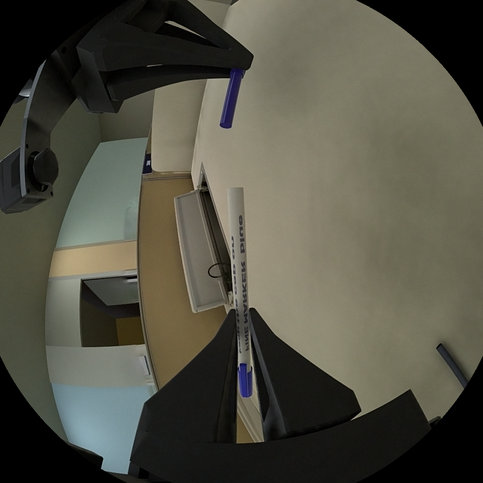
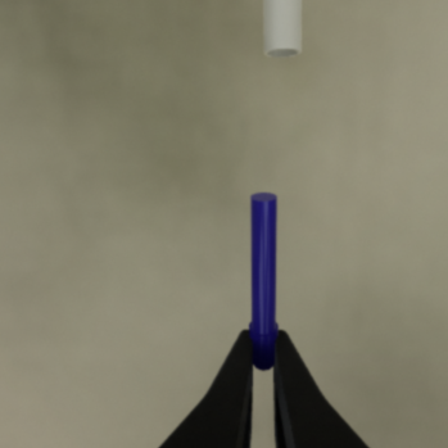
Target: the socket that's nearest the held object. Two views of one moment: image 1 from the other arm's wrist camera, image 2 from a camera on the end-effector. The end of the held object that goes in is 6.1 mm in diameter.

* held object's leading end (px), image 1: (225, 125)
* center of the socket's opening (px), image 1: (235, 188)
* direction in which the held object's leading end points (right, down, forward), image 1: [-0.13, 0.99, 0.10]
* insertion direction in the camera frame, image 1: [0.05, 0.98, 0.17]
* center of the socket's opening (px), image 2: (282, 53)
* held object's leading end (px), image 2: (263, 196)
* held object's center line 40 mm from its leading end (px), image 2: (263, 336)
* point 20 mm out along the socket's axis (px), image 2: (282, 145)
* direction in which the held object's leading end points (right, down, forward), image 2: [-0.02, -0.92, -0.40]
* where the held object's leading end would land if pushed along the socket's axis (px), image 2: (262, 47)
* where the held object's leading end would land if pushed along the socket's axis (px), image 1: (228, 187)

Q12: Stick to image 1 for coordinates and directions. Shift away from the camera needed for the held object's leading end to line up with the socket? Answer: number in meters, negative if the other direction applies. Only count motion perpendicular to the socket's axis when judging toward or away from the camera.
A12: 0.0060

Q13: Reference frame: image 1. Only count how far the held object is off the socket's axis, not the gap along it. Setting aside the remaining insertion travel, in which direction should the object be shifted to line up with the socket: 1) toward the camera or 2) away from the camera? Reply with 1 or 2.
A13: 2

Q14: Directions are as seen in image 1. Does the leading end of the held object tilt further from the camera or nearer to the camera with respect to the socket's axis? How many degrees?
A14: nearer, 4°

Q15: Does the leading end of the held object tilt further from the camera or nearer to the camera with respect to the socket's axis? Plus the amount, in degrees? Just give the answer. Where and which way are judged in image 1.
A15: nearer, 4°

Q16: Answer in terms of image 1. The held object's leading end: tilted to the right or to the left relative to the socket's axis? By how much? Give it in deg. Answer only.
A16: left, 11°
